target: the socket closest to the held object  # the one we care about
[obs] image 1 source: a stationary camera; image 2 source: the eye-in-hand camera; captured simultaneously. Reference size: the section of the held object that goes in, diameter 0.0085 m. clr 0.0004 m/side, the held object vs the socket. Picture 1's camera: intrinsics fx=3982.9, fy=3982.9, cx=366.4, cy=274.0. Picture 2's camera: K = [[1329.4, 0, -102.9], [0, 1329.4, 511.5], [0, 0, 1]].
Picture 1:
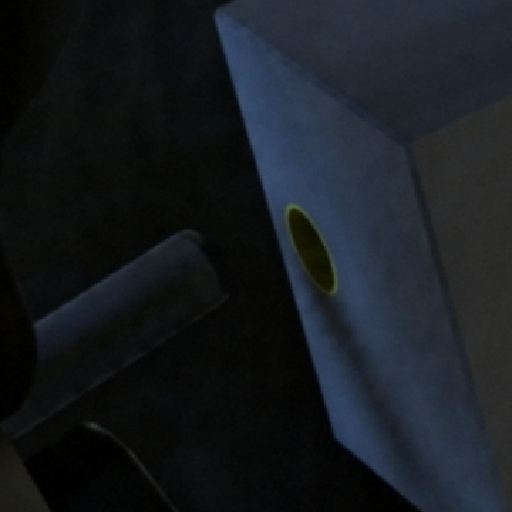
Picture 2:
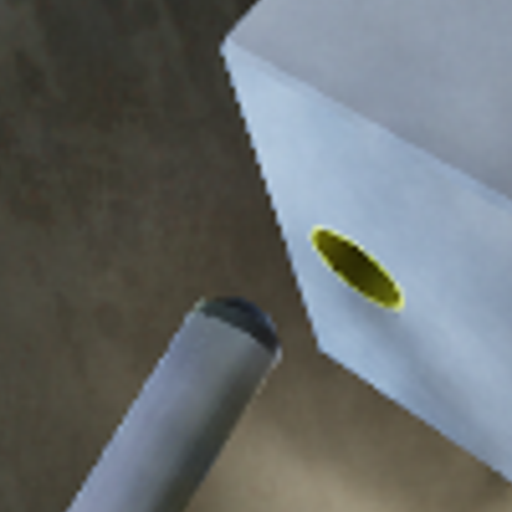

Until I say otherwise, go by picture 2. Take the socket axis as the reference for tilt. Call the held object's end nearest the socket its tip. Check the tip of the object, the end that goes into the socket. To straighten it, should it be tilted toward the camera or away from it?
Toward the camera

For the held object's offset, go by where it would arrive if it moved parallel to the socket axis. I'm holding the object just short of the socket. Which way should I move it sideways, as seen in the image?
Right.

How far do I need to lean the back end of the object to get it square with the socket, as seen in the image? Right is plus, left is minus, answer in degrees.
-11°

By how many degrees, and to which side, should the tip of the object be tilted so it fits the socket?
11° to the right

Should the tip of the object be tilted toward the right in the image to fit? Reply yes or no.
yes
